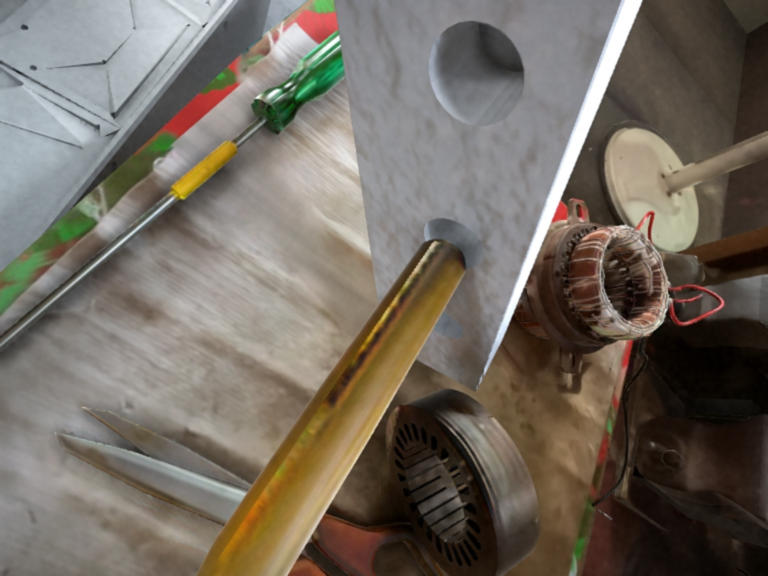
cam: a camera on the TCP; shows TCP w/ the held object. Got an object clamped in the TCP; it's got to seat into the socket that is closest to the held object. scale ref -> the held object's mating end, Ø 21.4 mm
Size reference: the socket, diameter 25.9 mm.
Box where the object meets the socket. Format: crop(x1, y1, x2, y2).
crop(270, 160, 560, 450)
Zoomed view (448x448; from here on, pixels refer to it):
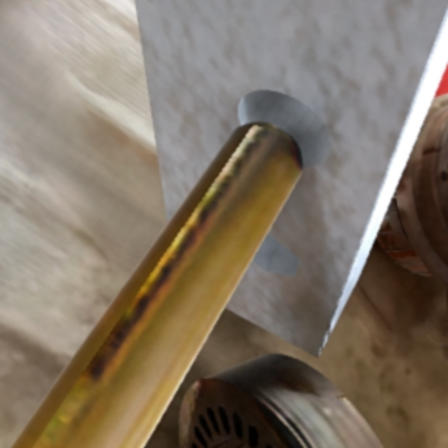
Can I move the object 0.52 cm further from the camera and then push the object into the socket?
No. That move goes the wrong way. Move the object 0.52 cm nearer to the camera. Then guide it straight in.
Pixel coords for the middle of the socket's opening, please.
(282, 130)
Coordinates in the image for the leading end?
(271, 146)
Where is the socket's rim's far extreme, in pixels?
(266, 154)
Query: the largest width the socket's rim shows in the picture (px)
104 px
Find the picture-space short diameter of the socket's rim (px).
63 px
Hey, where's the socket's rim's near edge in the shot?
(301, 101)
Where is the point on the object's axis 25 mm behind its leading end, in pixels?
(223, 217)
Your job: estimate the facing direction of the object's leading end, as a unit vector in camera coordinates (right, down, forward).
[0.53, -0.72, 0.44]
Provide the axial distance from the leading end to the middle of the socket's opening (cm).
0.23 cm
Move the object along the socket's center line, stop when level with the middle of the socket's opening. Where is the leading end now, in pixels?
(275, 140)
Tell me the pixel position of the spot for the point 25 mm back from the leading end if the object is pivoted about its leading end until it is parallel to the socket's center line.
(224, 216)
